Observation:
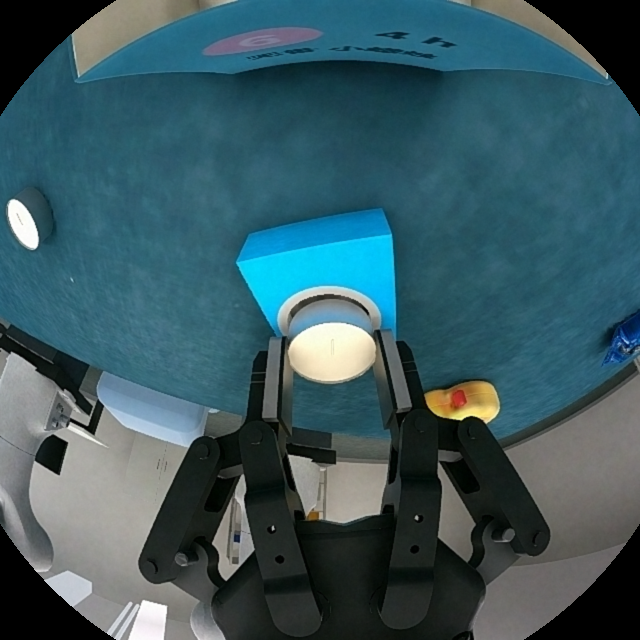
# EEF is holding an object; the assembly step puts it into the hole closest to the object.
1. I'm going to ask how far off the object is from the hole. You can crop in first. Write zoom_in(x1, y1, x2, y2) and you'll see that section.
zoom_in(250, 210, 420, 380)
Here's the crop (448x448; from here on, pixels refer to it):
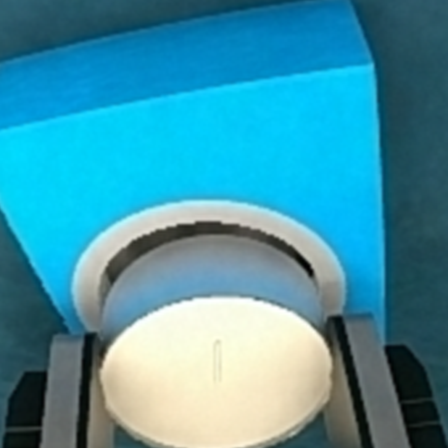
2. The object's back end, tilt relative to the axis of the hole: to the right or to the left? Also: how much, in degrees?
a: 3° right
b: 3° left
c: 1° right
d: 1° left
a
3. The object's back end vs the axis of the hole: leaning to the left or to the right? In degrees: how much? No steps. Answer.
Right, 3°
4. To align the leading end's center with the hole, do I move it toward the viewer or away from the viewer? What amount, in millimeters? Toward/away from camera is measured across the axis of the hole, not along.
Toward, 0.2 mm
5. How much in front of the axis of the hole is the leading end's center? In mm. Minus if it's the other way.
-0.2
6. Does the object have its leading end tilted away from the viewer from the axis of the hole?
Yes
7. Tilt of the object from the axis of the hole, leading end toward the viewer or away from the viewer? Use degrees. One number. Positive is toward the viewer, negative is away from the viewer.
-10
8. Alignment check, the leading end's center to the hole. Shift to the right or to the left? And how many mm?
Left, 0.6 mm
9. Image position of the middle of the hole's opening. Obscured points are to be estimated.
(209, 303)
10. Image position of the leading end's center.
(212, 322)
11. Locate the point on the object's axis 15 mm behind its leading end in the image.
(217, 386)
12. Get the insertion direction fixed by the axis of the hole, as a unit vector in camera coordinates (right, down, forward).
[0.03, -0.76, 0.65]
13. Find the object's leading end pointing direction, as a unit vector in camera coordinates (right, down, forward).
[-0.02, -0.63, 0.77]
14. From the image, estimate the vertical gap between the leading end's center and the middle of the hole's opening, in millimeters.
4.2 mm
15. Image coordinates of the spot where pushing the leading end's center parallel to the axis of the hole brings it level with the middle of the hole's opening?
(212, 304)
